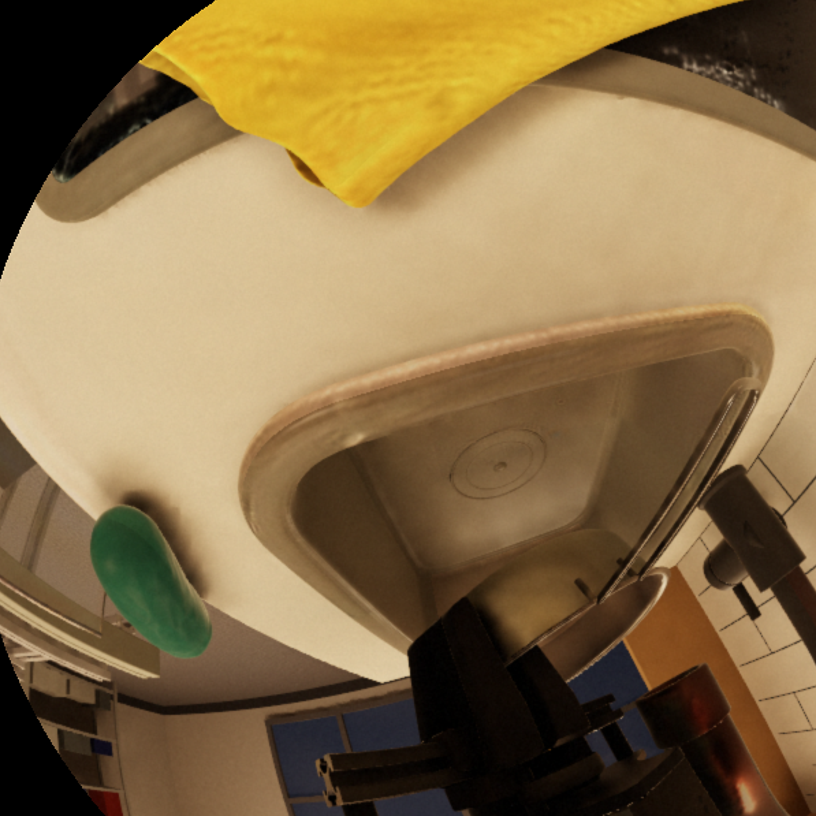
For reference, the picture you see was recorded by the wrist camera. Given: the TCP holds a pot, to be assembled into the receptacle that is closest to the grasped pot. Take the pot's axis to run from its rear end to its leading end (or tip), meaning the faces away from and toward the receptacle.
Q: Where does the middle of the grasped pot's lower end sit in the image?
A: (528, 603)
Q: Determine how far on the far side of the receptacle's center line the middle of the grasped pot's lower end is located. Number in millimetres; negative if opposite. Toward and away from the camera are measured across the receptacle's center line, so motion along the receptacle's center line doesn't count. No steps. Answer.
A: -19.6
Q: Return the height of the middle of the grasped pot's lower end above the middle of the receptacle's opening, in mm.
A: 15.6 mm
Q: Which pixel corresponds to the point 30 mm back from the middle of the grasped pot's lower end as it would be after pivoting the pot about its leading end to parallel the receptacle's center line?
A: (558, 670)
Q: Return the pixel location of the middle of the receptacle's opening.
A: (551, 570)
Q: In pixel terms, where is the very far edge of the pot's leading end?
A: (545, 627)
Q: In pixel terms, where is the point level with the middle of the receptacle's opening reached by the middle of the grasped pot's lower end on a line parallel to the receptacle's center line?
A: (514, 570)
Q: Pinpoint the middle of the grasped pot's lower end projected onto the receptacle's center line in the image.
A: (565, 599)
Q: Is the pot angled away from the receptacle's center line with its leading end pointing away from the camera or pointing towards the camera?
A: away
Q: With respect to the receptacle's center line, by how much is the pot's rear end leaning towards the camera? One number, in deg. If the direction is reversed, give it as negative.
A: 5
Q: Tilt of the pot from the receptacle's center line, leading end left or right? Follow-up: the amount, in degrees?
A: left, 11 degrees
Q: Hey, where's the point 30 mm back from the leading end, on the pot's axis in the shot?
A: (572, 661)
